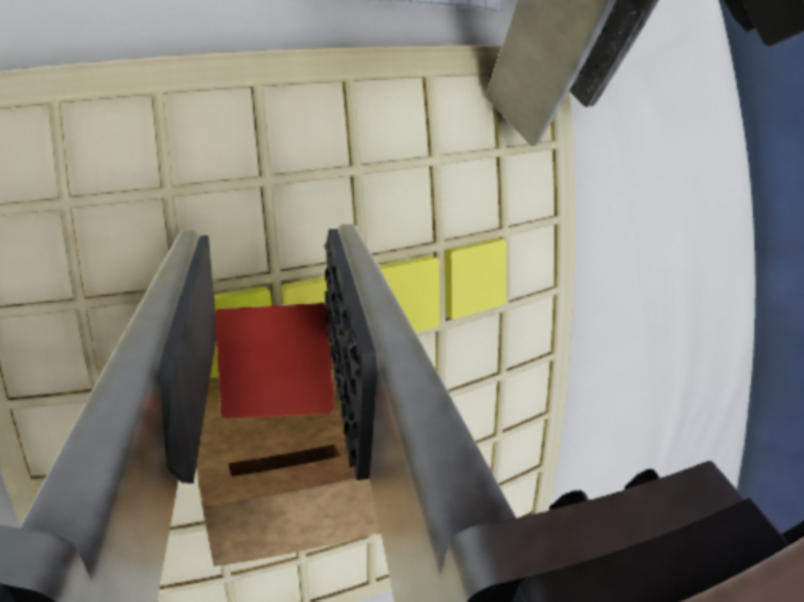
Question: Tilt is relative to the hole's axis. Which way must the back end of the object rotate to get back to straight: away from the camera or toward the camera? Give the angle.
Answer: Toward the camera, 18.1°
